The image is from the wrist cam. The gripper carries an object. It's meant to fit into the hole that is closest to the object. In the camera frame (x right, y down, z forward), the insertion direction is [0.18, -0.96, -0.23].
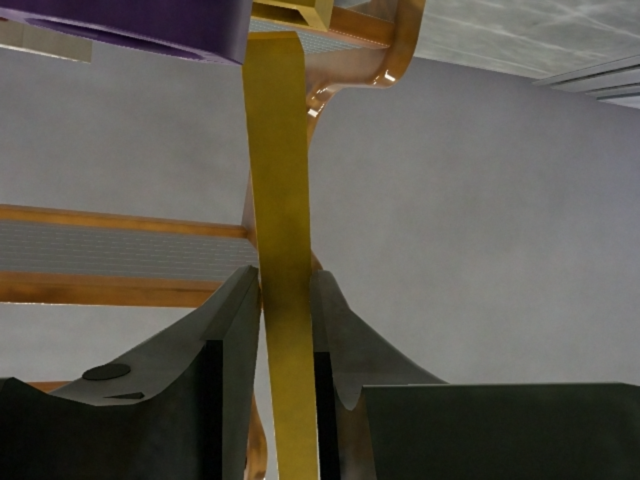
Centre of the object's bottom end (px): [270, 34]
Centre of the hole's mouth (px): [265, 11]
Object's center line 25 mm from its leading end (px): [277, 141]
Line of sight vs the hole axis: 81 degrees
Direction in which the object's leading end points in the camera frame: [-0.02, -0.87, -0.49]
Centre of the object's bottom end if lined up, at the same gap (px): [262, 32]
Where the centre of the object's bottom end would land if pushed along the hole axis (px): [274, 13]

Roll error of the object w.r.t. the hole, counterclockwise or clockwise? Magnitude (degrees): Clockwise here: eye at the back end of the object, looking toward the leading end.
14 degrees clockwise

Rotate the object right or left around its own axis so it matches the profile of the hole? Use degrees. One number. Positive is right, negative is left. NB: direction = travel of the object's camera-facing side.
-14

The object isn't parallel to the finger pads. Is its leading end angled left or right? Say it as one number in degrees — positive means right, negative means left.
0

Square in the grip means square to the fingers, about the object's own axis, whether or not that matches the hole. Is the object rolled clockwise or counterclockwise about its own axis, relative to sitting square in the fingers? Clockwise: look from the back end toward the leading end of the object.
Clockwise

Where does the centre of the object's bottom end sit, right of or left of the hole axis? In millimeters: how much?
2 mm right

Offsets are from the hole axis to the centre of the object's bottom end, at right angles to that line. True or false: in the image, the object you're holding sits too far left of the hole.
False

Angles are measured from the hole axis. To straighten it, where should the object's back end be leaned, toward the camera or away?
It should be leaned toward the camera.

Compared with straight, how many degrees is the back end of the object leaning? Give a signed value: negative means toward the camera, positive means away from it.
+15°

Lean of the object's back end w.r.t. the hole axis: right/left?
Right

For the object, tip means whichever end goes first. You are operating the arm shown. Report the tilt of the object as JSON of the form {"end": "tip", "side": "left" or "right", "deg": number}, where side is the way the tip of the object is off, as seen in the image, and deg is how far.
{"end": "tip", "side": "left", "deg": 13}
